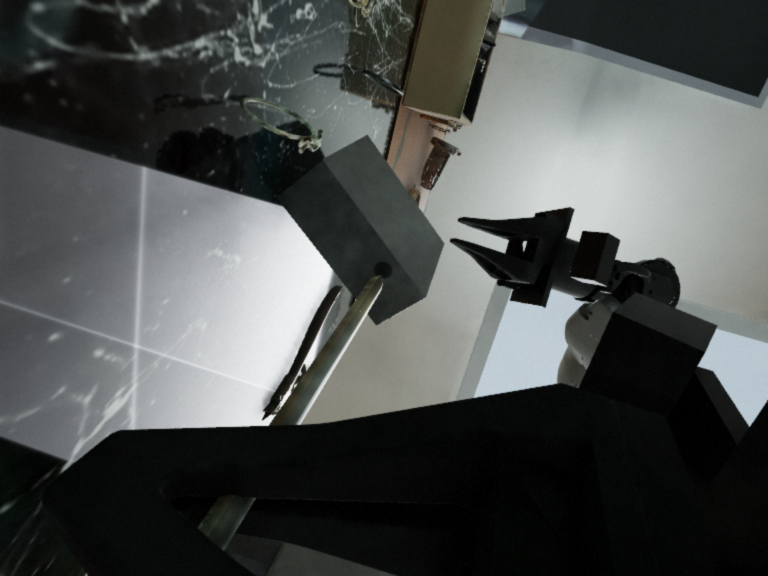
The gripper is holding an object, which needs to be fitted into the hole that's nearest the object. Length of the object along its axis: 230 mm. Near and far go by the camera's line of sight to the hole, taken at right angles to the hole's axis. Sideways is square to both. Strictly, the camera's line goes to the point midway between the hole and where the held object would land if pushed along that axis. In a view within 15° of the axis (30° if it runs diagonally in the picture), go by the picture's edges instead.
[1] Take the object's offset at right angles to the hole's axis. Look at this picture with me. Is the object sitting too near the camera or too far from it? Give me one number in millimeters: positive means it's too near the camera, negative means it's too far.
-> -1.7 mm
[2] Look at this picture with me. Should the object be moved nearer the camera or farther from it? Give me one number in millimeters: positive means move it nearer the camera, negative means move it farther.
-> +1.7 mm
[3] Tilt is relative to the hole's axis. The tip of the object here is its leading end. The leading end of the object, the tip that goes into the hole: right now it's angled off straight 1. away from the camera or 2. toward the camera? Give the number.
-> 1
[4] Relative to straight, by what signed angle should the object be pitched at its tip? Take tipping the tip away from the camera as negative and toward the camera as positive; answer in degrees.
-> +3°
